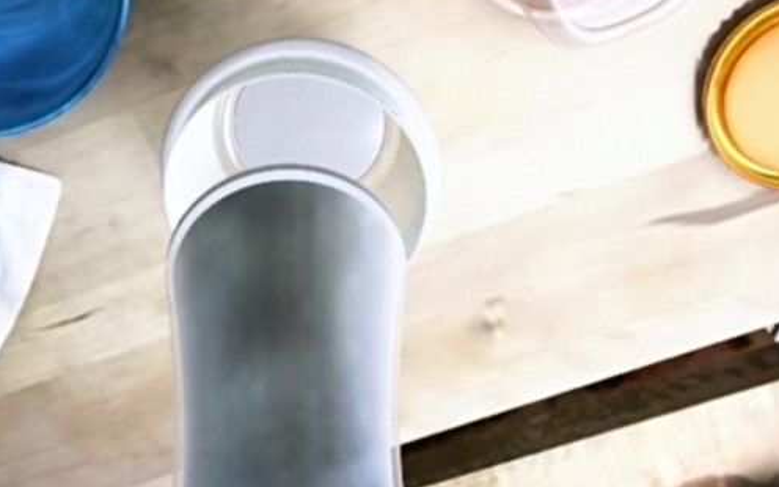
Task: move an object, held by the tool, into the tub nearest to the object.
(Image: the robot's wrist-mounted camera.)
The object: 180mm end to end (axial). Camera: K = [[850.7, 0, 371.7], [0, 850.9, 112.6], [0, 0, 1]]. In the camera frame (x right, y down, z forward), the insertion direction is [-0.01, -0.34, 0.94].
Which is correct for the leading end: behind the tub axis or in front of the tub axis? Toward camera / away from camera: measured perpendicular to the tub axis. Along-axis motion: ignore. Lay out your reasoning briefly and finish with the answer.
Leading end at [287, 269], tub at [296, 201]
Gap along the axis ≈ 50.5 mm
Pushed straight in, it lands at [301, 188]
Its miss has a component of 13.9 px toward the viewer
Scale that way ≈ 2.85 px/mm
Offset = 13.9 / 2.85 = 4.9 mm
Answer: in front
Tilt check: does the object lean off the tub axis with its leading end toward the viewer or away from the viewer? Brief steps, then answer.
If it were straight, the object would be seen about 31° from end-on
It's seen about 33° from end-on
Its rear end leans 33 - 31 = 2° away from the viewer, so its leading end points toward the viewer
Answer: toward
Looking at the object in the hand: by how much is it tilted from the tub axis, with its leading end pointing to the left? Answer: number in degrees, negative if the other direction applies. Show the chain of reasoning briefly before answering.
Leading end at [287, 269]
50 mm back along its center line: [288, 402]
If it were straight, that would be at [267, 393]
The difference has a component of 22.7 px to the right
At about 4.85 px/mm, that's 22.7 / 4.85 = 4.7 mm
Its rear end leans asin(4.7 / 50) = 5° that way, so its leading end points to the left
Answer: 5
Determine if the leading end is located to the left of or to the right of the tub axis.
right
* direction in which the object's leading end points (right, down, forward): [-0.10, -0.38, 0.92]
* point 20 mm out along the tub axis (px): [291, 230]
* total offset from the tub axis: 4.9 mm
